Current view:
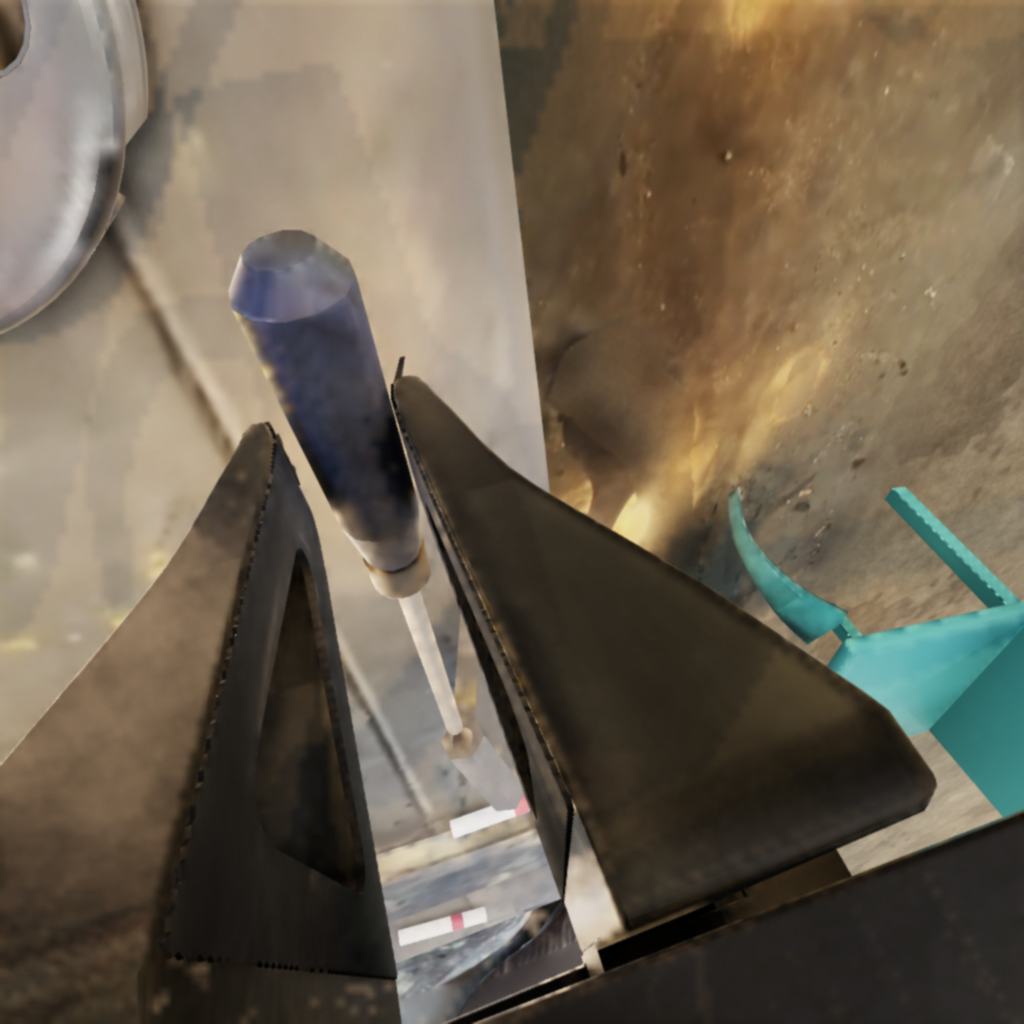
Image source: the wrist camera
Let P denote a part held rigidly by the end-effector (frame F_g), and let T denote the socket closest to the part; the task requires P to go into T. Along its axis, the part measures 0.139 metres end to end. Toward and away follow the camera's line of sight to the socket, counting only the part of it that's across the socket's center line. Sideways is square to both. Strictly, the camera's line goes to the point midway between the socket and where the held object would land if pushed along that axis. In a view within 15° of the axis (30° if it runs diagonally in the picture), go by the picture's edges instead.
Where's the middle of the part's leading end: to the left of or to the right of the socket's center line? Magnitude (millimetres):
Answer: 0.3 mm right

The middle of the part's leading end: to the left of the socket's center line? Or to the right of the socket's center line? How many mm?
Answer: 0.3 mm right

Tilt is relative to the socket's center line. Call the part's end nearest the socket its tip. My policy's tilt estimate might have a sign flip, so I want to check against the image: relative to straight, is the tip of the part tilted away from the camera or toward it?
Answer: The tip is tilted away from the camera.

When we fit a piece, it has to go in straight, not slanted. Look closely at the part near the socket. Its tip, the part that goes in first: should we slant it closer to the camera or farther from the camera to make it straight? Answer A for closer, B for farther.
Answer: A

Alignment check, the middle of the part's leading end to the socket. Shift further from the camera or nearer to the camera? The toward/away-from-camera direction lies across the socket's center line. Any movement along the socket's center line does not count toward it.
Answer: further

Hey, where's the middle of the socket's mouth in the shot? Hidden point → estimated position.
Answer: (462, 738)

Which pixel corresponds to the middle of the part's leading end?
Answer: (454, 727)

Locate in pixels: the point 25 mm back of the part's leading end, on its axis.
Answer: (441, 690)

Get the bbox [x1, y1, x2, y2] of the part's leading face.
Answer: [447, 719, 462, 735]

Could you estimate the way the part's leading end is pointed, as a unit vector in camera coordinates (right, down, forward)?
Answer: [0.06, 0.62, 0.78]

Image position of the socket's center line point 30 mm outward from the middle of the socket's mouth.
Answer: (423, 690)

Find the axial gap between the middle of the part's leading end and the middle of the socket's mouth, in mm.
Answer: 11.2

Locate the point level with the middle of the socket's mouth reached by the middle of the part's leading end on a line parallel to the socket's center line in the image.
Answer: (468, 744)

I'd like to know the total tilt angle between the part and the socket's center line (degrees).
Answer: 14
